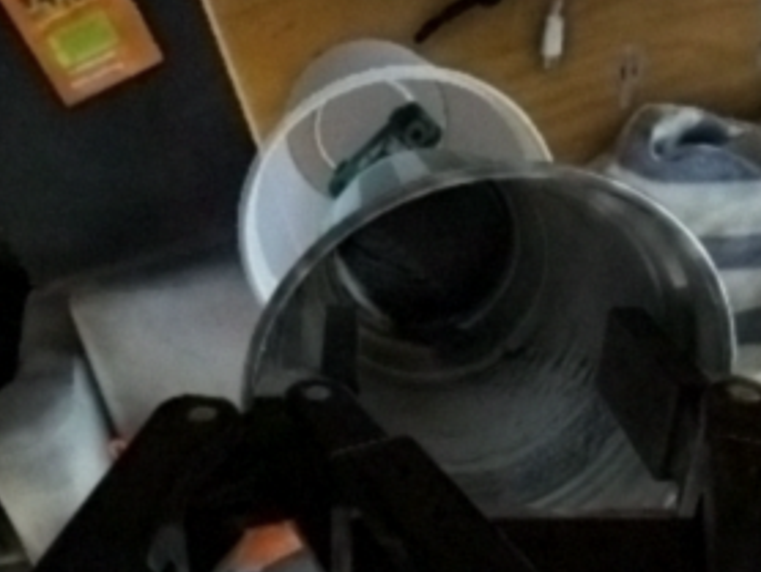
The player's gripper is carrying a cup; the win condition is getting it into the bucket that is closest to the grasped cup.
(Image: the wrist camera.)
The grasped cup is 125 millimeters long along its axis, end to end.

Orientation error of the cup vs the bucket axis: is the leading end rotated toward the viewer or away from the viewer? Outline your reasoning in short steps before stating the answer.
If it were straight, the cup would be seen about 26° from end-on
It's seen about 17° from end-on
Its rear end leans 26 - 17 = 9° toward the viewer, so its leading end points away from the viewer
Answer: Away
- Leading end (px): (419, 240)
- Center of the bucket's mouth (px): (400, 237)
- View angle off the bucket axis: 25°
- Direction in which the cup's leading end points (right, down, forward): [-0.01, -0.42, 0.91]
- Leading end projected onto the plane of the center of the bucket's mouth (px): (417, 235)
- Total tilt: 9°
